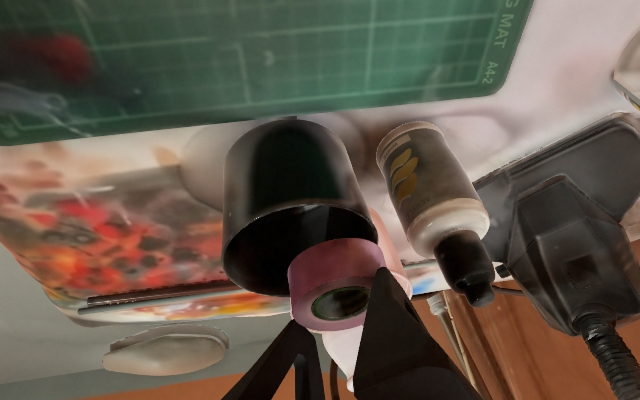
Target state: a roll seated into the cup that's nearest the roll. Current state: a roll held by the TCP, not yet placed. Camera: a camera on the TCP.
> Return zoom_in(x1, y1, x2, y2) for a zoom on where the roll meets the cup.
zoom_in(150, 70, 480, 400)
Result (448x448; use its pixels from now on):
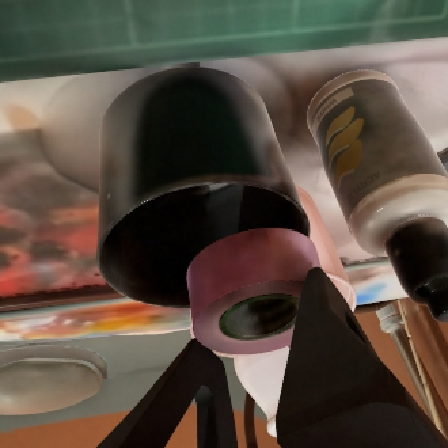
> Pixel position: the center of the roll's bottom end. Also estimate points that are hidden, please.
(252, 268)
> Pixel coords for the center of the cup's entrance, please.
(206, 253)
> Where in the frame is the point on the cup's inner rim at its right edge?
(307, 232)
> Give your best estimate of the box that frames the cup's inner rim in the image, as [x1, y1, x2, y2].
[100, 183, 307, 306]
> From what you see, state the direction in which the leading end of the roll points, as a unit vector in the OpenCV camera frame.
[-0.17, -0.71, 0.68]
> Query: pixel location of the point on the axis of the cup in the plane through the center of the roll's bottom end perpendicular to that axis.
(207, 256)
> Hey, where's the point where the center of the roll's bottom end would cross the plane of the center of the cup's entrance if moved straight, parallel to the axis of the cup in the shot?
(251, 264)
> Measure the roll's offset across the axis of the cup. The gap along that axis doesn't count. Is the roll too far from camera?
Yes
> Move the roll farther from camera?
No
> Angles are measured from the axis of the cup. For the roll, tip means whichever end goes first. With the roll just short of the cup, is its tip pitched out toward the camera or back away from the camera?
Back away from the camera
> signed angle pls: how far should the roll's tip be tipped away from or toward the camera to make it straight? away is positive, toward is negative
-2°
